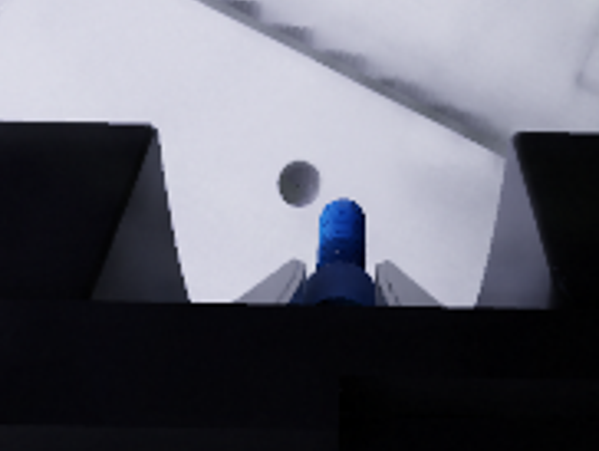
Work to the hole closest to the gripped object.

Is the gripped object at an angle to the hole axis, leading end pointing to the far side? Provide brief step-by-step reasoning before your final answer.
If it were straight, the gripped object would be seen about 18° from end-on
It's seen about 33° from end-on
Its back end leans 33 - 18 = 15° to the far side, so its leading end points to the near side
Answer: No
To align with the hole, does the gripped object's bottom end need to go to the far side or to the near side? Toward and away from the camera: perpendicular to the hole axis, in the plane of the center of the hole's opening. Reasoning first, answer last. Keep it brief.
Leading end at (342, 218), hole at (299, 183)
Gap along the axis ≈ 33.0 mm
Pushed straight in, it lands at (342, 164)
Its miss has a component of 22.2 px to the near side
Scale that way ≈ 5.06 px/mm
Offset = 22.2 / 5.06 = 4.4 mm
Answer: Far side
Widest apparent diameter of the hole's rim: 46 px
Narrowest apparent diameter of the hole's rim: 42 px
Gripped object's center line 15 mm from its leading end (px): (340, 276)
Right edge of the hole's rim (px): (321, 185)
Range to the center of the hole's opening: 21.6 cm
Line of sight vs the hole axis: 16 degrees
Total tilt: 16 degrees
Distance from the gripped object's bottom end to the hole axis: 9.9 mm
